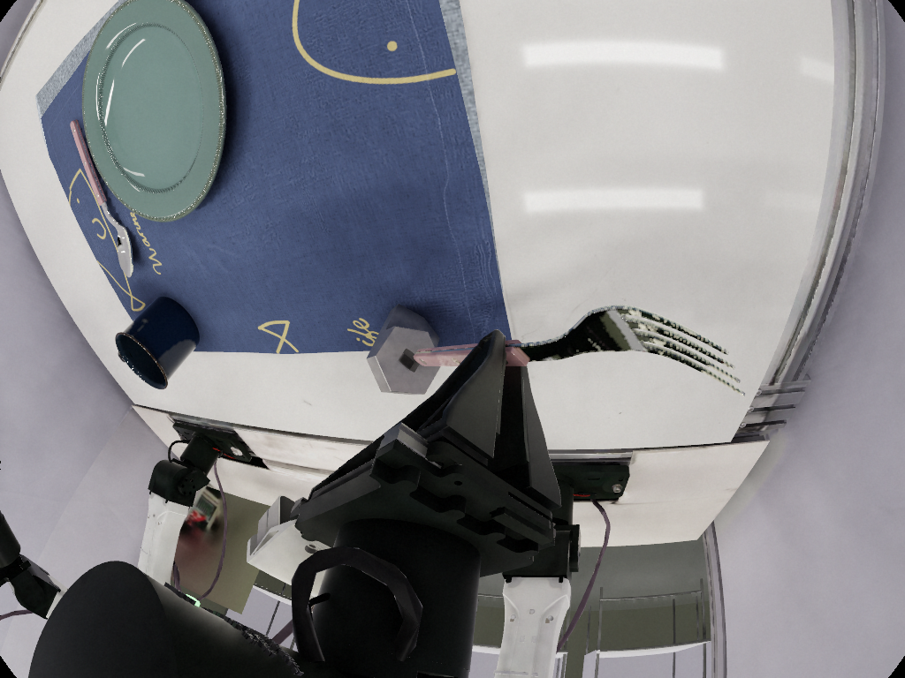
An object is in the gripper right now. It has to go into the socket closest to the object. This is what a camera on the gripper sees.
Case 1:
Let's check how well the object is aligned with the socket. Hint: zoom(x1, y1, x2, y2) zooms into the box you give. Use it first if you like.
zoom(360, 310, 460, 410)
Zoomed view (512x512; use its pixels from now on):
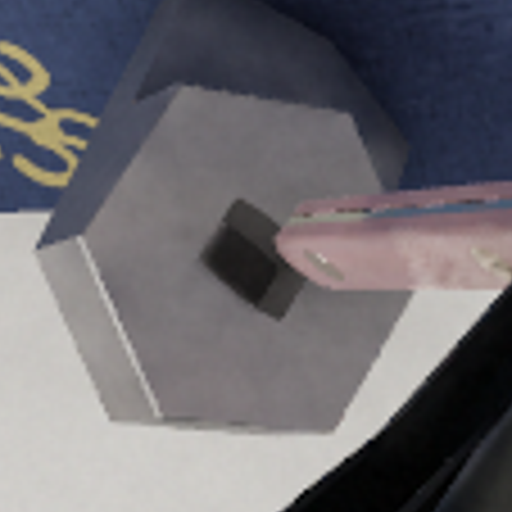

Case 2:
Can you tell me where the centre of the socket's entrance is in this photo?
[258, 259]

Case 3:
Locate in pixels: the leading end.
[305, 245]

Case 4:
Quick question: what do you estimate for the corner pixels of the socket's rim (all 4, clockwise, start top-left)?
[239, 192], [320, 257], [278, 326], [195, 261]

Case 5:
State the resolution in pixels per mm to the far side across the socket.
6.1

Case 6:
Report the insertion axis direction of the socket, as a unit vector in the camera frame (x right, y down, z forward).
[-0.53, 0.15, 0.83]

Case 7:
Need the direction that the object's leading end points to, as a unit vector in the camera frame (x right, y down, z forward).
[-0.48, 0.06, 0.88]

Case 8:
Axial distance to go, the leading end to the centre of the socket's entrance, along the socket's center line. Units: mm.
14 mm

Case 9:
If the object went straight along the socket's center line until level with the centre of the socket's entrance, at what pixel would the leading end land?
[261, 256]

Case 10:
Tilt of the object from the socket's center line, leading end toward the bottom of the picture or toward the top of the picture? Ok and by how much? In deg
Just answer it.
4 degrees up

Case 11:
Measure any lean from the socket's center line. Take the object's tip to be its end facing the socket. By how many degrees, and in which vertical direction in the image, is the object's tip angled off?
4° up

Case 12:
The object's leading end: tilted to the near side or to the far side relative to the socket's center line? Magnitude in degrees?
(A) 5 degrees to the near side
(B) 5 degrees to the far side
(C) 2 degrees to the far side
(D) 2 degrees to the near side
B

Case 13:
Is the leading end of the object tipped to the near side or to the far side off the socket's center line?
far side
